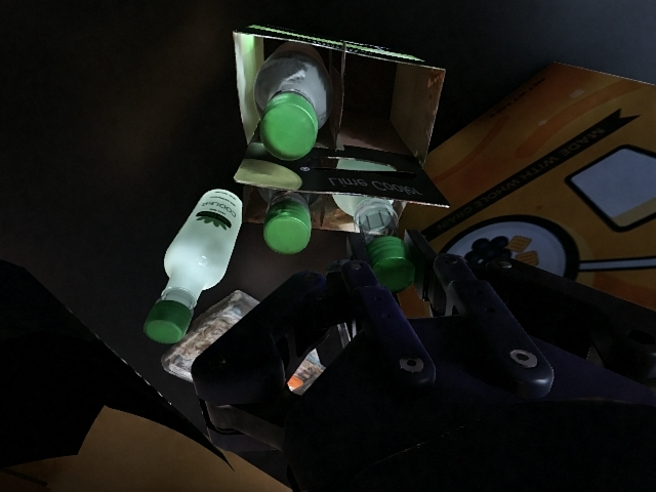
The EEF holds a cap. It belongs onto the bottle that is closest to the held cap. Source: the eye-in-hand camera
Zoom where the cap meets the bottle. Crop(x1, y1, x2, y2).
crop(320, 200, 430, 310)
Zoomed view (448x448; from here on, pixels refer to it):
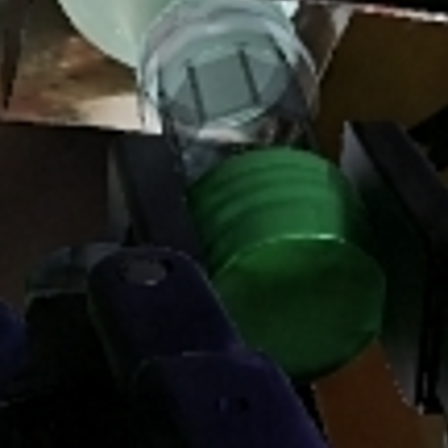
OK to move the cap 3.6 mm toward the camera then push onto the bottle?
Yes. It's already straight, so go ahead.
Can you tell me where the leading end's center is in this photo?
(261, 225)
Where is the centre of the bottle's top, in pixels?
(247, 165)
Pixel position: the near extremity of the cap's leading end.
(239, 148)
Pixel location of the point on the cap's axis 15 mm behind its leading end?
(286, 303)
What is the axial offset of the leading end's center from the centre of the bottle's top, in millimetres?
8.4 mm
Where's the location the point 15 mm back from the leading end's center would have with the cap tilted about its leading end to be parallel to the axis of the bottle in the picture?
(283, 301)
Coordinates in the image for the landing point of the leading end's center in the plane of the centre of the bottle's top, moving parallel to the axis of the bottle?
(250, 187)
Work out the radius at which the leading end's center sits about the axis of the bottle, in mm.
3.7 mm
